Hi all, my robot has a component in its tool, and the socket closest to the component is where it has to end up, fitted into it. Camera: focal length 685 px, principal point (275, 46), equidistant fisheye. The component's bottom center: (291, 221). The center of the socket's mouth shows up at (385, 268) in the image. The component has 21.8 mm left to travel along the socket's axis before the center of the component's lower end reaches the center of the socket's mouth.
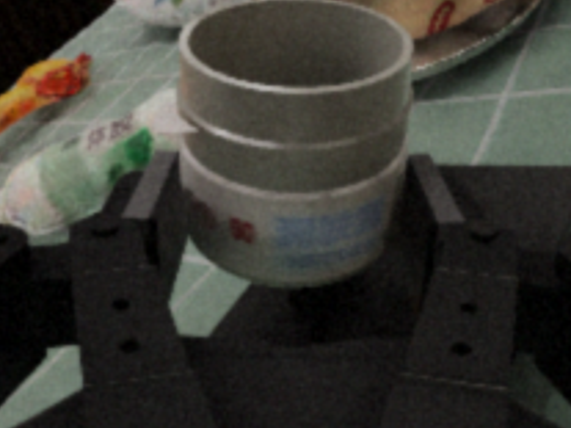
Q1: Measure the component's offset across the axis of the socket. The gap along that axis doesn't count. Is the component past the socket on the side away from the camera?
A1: Yes
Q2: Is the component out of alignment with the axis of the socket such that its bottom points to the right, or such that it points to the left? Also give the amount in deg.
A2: left, 24 degrees
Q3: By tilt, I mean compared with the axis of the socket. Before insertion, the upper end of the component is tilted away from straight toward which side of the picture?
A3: Right
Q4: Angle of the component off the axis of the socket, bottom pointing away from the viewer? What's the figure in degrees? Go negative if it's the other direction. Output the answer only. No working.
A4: 8
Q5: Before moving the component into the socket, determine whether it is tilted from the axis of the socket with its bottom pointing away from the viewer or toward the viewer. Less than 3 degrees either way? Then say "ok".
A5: away
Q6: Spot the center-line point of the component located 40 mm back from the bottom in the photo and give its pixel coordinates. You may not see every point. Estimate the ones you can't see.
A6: (295, 64)
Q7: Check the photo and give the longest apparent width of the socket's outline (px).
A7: 212 px
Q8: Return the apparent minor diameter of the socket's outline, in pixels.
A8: 138 px
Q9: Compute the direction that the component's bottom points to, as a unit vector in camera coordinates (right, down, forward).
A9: [-0.01, 0.91, 0.41]
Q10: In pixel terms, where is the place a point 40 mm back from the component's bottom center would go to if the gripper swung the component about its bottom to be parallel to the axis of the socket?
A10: (210, 78)
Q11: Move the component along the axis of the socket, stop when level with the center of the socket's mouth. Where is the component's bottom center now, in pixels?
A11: (327, 284)
